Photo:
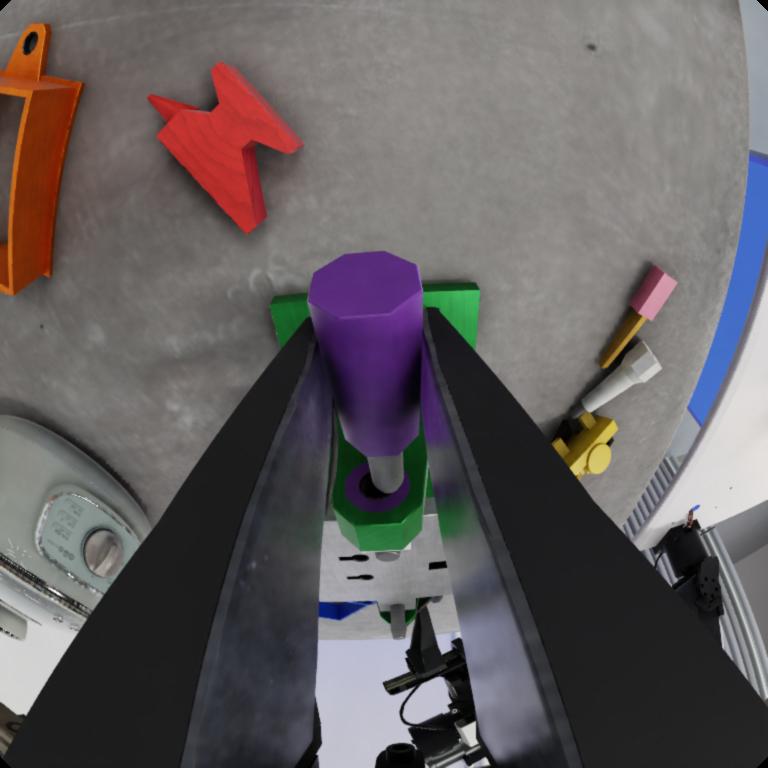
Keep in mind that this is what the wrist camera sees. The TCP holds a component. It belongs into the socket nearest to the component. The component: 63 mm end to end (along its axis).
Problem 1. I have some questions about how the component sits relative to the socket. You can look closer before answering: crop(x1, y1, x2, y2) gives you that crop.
crop(300, 340, 490, 530)
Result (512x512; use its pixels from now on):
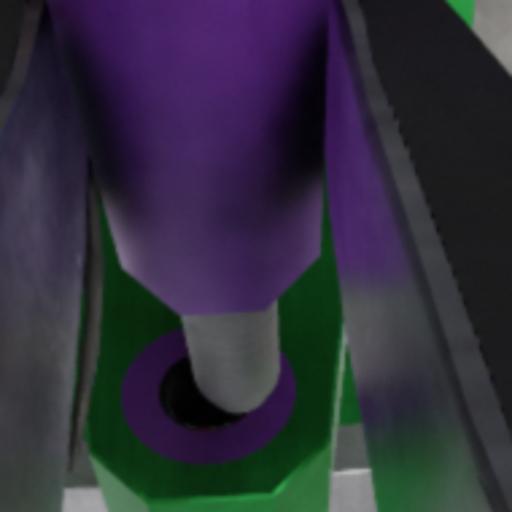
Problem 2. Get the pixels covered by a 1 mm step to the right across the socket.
9.7
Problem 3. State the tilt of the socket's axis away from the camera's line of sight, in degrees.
36 deg
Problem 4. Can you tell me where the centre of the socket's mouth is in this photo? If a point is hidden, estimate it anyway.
[208, 390]
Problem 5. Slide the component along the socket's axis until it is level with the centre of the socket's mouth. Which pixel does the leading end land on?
[241, 412]
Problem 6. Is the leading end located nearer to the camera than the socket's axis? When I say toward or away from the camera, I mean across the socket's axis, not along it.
Yes
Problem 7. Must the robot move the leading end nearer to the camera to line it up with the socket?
No
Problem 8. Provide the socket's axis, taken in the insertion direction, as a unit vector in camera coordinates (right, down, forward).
[0.08, 0.78, 0.62]
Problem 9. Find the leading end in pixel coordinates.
[238, 385]
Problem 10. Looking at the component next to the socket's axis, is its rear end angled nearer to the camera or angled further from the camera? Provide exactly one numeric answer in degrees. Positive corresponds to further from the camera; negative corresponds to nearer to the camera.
-14
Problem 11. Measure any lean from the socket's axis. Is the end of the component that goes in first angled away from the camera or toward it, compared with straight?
away
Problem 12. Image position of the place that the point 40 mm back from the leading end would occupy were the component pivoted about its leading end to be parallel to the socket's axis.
[198, 41]
